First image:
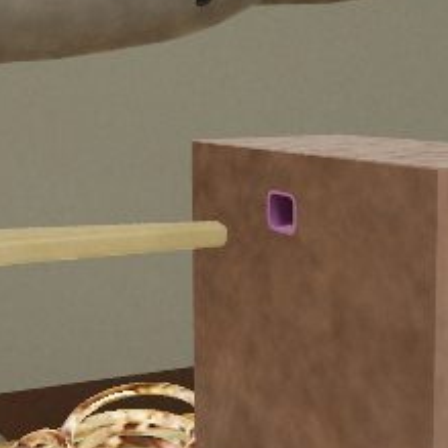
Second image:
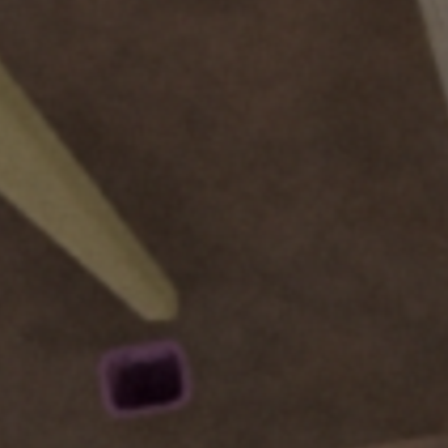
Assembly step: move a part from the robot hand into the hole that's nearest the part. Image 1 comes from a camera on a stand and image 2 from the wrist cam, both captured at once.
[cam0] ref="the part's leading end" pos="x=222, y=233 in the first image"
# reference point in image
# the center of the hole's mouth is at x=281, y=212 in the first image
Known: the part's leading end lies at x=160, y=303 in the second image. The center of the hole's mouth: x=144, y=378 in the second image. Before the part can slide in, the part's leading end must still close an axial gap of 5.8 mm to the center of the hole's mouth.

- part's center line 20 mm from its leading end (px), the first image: x=57, y=243
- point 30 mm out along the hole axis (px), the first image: x=26, y=231
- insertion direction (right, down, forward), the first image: [0.92, -0.05, 0.39]
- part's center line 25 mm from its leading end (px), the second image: x=34, y=172
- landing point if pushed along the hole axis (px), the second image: x=187, y=332
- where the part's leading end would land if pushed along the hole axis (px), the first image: x=265, y=229
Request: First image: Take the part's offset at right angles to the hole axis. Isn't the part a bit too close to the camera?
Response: No
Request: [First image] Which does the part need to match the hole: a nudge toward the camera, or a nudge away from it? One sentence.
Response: It needs a nudge toward the camera.
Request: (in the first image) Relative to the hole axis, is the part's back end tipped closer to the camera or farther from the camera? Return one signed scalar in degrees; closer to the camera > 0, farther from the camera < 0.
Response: 0
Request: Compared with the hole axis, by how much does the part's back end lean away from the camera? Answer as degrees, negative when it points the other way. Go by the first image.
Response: 0
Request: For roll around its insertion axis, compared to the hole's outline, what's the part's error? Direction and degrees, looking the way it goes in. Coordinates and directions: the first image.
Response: Clockwise 7°
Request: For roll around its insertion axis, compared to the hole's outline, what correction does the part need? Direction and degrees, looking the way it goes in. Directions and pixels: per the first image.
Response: Counterclockwise 7°
